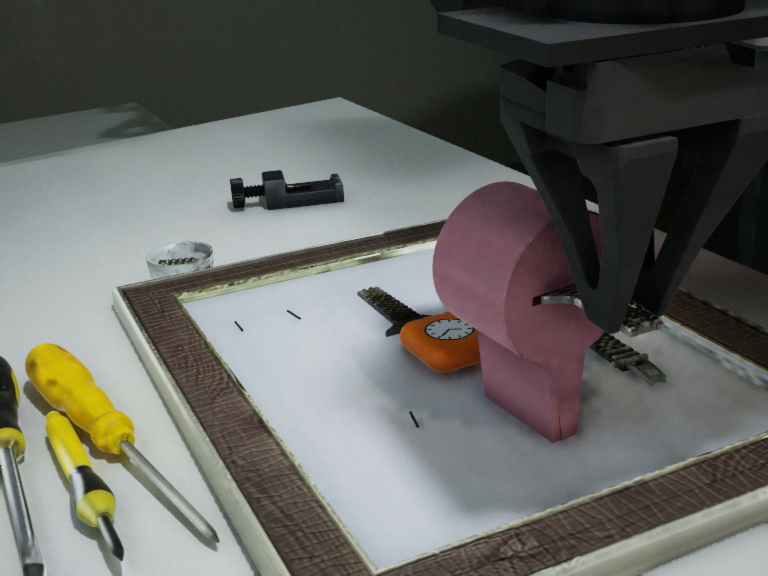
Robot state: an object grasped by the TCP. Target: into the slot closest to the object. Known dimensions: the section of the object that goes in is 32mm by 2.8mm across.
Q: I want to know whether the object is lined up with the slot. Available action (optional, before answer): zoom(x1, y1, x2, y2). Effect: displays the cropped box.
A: zoom(480, 200, 660, 380)
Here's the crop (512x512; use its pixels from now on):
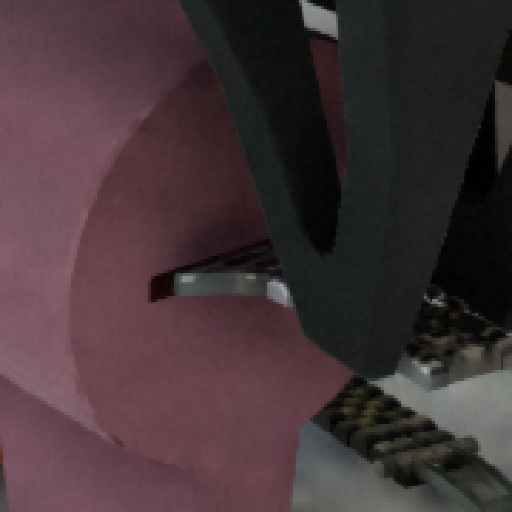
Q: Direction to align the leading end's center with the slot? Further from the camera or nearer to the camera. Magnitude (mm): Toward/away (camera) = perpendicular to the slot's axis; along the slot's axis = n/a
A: 0 mm
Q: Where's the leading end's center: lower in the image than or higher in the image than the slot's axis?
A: Higher
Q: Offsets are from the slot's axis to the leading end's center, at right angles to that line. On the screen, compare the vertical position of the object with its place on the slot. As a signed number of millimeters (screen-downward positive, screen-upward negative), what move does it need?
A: +2 mm
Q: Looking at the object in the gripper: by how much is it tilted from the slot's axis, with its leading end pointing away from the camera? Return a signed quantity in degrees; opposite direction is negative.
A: -1
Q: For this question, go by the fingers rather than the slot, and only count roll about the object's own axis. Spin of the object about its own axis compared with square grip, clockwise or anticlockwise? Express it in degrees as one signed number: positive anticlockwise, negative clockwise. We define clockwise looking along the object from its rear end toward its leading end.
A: 0
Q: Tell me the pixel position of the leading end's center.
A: (272, 249)
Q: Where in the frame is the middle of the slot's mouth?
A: (251, 256)
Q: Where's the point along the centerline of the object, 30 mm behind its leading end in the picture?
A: (445, 335)
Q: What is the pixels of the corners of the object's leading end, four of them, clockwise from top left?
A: (173, 271), (367, 208), (366, 228), (172, 292)
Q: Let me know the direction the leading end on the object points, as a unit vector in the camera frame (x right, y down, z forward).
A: [-0.52, -0.34, 0.78]
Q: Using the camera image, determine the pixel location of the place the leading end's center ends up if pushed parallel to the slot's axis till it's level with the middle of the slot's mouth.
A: (259, 242)
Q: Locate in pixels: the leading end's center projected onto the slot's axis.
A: (264, 263)
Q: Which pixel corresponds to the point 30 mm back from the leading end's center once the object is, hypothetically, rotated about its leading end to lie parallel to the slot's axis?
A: (443, 332)
